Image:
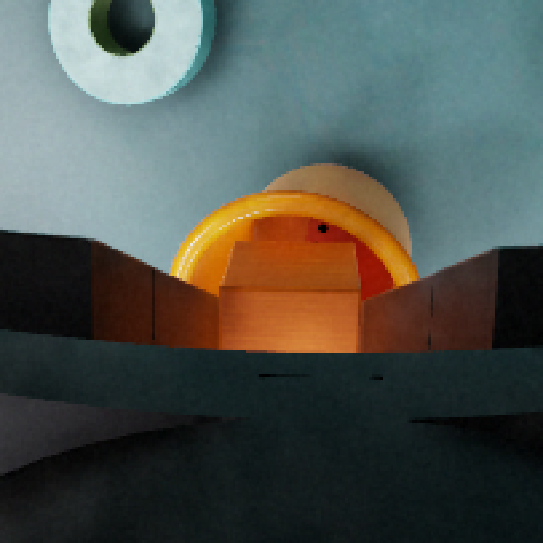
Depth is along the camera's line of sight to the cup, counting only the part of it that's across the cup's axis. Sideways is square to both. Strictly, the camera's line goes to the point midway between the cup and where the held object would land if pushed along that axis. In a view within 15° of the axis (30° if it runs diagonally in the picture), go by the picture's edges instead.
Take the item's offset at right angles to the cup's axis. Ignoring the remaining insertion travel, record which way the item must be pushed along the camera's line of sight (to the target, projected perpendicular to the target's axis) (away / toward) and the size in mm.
Away, 7.4 mm
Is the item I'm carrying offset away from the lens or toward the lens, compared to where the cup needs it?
It's offset toward the lens.
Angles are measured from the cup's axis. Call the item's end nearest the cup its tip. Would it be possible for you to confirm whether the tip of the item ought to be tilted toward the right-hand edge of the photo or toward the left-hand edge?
It ought to be tilted toward the right-hand edge.
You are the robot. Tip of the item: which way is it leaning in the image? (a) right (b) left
b
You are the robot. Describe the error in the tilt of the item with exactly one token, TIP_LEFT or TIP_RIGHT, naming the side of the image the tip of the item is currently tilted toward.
TIP_LEFT
